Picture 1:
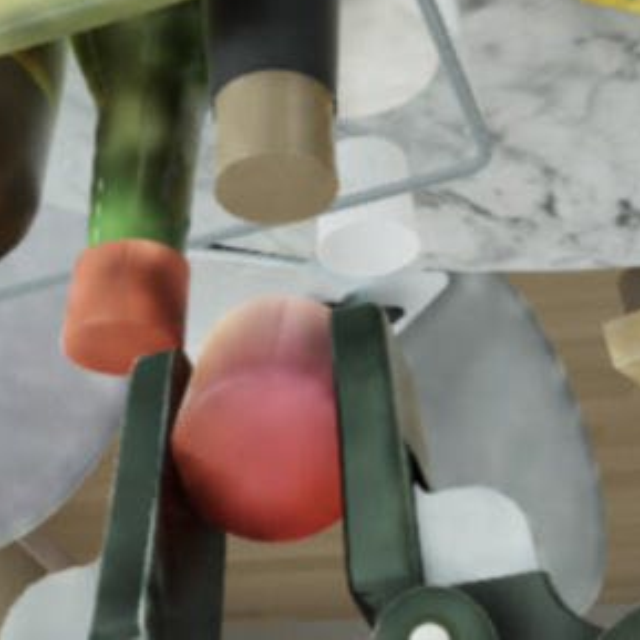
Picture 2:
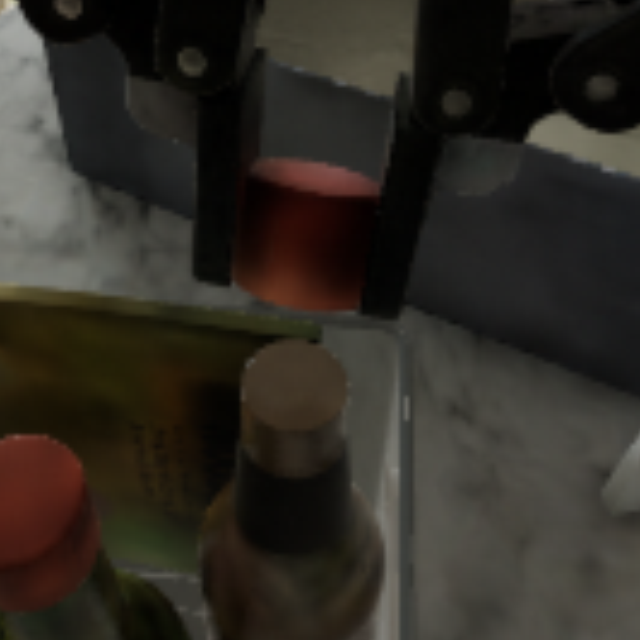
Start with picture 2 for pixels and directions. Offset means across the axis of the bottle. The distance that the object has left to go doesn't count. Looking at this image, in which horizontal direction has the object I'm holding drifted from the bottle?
To the right.
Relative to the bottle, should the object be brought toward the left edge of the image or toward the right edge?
It should be brought toward the left edge.
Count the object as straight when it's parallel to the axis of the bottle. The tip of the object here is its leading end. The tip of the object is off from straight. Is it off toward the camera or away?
toward
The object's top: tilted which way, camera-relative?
Away from the camera.
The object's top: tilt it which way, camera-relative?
Toward the camera.
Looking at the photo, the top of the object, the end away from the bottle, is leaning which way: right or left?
right
